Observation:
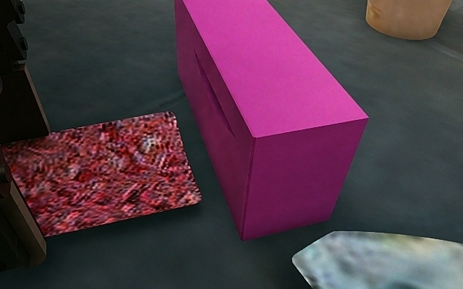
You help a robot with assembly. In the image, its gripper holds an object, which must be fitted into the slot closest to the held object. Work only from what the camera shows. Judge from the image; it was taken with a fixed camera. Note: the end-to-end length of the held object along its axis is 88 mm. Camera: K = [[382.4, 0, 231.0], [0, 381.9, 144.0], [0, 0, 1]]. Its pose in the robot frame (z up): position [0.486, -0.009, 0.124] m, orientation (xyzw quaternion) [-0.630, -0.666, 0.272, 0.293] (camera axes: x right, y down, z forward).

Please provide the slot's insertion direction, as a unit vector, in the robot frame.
[-0.33, 0.94, 0.00]

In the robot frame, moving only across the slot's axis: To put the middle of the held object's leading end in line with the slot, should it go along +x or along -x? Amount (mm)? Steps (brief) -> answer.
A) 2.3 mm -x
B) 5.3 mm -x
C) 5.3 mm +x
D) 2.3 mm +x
Move toward the bottom of the picture ≈ -22.6 mm, along [0.62, 0.22, -0.75]
Move to the far side ≈ -16.5 mm, along [-0.71, -0.25, -0.66]
x: -22.6 × 0.62 + -16.5 × -0.71 = -2.3 mm
So: A

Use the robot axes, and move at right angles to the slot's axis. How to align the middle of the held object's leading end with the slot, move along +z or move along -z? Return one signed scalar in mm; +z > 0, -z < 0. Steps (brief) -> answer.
Move toward the bottom of the picture ≈ -22.6 mm, along [0.62, 0.22, -0.75]
Move to the far side ≈ -16.5 mm, along [-0.71, -0.25, -0.66]
z: -22.6 × -0.75 + -16.5 × -0.66 = 27.8 mm
So: 27.8

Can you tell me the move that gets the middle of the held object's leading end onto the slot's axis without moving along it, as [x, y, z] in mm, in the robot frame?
[-2.3, -0.8, 27.8]

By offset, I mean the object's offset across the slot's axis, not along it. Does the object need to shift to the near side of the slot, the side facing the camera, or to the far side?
near

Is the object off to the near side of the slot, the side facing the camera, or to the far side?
far

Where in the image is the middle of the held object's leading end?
(187, 155)

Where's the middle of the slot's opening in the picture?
(211, 95)

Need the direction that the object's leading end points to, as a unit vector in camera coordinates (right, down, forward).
[0.95, -0.19, 0.25]

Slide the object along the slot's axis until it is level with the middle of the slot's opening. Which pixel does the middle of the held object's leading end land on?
(212, 151)

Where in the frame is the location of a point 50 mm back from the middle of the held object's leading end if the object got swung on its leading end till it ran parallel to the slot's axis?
(62, 178)
